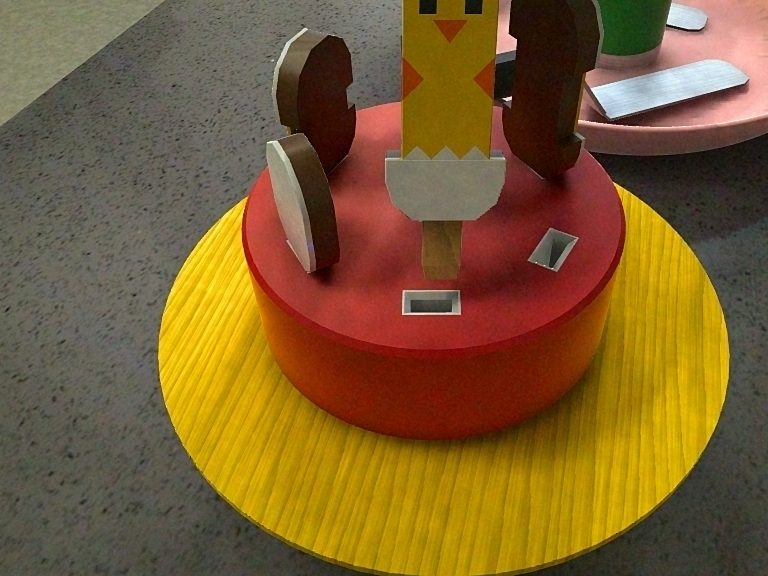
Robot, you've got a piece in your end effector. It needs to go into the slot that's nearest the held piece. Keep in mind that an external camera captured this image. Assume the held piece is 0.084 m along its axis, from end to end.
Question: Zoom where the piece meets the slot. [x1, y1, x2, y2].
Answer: [350, 160, 570, 380]
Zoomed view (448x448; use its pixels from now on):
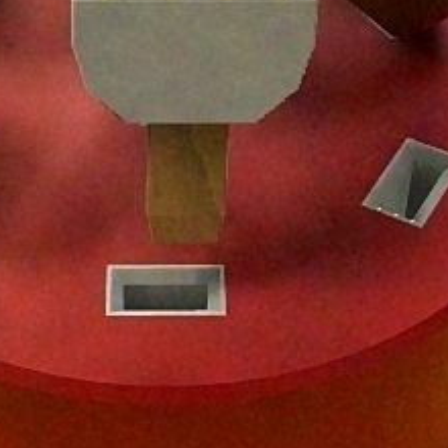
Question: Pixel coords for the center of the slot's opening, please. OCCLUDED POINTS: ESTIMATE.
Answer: (165, 289)
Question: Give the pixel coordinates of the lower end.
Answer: (184, 241)
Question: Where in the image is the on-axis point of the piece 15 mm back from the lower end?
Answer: (188, 120)
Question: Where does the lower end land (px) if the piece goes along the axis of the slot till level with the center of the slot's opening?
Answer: (184, 279)
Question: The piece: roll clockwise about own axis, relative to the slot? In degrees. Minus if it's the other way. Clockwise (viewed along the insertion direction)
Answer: -2
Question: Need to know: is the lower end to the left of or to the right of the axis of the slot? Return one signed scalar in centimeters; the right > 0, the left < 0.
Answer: 0.22
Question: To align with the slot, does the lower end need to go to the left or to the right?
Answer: Left
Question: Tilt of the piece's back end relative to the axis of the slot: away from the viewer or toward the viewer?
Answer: Away
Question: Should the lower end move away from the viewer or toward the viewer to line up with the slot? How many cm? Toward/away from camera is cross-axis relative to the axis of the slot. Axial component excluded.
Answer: Toward, 0.16 cm
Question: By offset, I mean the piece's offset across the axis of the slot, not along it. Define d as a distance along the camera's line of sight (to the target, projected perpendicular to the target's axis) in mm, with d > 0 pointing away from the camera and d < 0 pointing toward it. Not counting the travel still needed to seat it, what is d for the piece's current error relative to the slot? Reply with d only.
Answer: 1.6
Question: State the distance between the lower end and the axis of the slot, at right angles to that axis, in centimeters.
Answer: 0.27 cm
